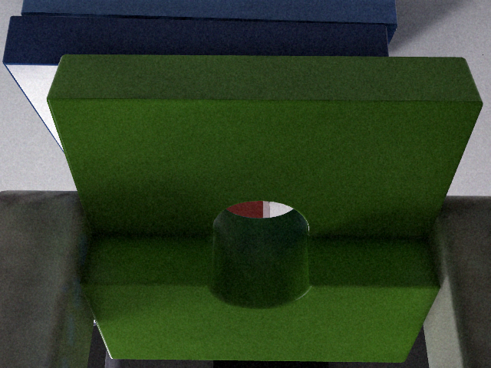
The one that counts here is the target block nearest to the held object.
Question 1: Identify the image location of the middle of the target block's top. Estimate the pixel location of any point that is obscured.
(204, 145)

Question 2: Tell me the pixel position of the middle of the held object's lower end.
(259, 189)

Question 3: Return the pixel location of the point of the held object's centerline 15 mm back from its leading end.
(259, 257)

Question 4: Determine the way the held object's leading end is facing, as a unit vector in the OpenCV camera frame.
[0.01, -0.75, 0.66]

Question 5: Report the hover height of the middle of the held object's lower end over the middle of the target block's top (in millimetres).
18.6 mm

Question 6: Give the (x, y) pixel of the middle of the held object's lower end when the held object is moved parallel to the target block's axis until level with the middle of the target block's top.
(259, 99)

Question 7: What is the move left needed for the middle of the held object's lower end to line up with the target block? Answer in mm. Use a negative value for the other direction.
11.4

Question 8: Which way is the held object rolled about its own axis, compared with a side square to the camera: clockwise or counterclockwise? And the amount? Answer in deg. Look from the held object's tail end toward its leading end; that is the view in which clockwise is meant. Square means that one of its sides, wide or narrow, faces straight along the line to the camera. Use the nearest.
clockwise, 1 degree

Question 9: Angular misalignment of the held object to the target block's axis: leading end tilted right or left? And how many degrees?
right, 1 degree

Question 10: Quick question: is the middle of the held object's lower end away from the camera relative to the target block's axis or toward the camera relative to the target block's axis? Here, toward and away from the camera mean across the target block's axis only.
toward

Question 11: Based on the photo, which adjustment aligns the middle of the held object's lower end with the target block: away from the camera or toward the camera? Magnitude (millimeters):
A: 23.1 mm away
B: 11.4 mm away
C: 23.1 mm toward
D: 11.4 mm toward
A

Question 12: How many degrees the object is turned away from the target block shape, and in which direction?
2° counterclockwise

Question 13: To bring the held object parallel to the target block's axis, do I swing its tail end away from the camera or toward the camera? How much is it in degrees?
away, 21 degrees

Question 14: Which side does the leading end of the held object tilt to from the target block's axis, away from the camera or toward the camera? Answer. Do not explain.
away
